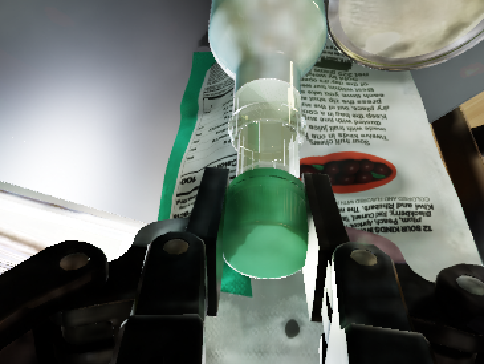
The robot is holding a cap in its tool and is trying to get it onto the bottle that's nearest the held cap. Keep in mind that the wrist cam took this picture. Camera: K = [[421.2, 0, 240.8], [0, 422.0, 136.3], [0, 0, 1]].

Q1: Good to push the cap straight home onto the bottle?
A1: Not yet. Swing the cap's tail end 16° away from the viewer, pivoting on its leading end. Then slide it straight on.
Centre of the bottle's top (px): (267, 179)
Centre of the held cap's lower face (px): (266, 198)
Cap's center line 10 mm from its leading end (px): (266, 224)
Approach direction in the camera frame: [0.04, -0.79, 0.61]
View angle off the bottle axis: 58°
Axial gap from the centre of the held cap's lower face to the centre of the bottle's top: 7.7 mm
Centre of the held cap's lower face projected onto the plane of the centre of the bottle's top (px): (266, 176)
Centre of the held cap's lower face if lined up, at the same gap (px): (267, 201)
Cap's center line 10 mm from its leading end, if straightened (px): (266, 229)
